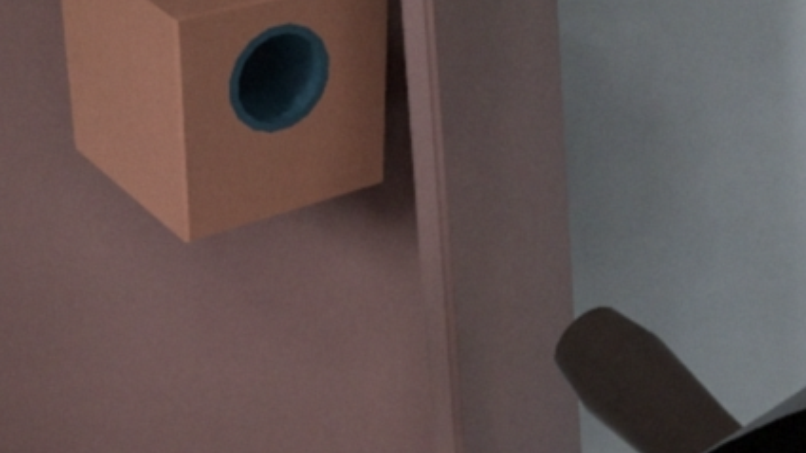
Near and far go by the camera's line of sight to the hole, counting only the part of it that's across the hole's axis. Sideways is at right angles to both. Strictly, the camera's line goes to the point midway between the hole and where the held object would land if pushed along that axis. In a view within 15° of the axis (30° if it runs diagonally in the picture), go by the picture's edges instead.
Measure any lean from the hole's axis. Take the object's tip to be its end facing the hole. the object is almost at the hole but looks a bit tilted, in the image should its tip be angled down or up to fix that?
its tip should be angled down.
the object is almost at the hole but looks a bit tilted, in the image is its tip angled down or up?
its tip is angled up.
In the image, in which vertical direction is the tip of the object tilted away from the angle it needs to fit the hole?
Up
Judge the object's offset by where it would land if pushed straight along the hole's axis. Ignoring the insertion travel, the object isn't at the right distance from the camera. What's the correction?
Move it farther from the camera.
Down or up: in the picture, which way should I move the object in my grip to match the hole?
up
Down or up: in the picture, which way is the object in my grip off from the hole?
down
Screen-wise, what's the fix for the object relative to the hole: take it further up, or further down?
Take it further up on the screen.
